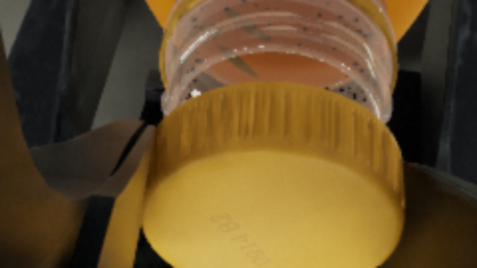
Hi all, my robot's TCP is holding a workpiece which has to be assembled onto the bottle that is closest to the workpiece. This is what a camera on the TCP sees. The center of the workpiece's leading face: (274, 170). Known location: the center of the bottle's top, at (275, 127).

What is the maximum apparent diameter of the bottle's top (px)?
221 px

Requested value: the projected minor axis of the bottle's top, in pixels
148 px

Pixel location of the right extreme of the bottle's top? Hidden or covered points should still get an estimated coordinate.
(384, 133)

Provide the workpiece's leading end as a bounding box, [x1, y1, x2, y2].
[146, 80, 401, 240]

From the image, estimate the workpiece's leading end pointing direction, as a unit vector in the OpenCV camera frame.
[0.02, -0.79, 0.62]

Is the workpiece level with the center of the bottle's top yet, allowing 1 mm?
no

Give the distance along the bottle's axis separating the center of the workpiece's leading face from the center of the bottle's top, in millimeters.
4.6 mm

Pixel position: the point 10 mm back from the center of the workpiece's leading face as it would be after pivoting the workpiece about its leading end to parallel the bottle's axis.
(271, 221)

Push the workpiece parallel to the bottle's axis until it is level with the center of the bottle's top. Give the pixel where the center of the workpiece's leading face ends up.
(275, 148)

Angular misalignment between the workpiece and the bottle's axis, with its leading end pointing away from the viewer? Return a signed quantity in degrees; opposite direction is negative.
-1

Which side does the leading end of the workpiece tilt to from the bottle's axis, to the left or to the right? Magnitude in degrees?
0°

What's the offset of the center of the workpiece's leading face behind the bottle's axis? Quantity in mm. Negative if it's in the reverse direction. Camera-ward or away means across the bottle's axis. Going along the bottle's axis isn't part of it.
5.2

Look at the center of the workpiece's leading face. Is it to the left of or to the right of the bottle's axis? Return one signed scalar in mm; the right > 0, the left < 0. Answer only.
0.2

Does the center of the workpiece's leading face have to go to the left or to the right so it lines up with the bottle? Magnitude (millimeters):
left, 0.2 mm
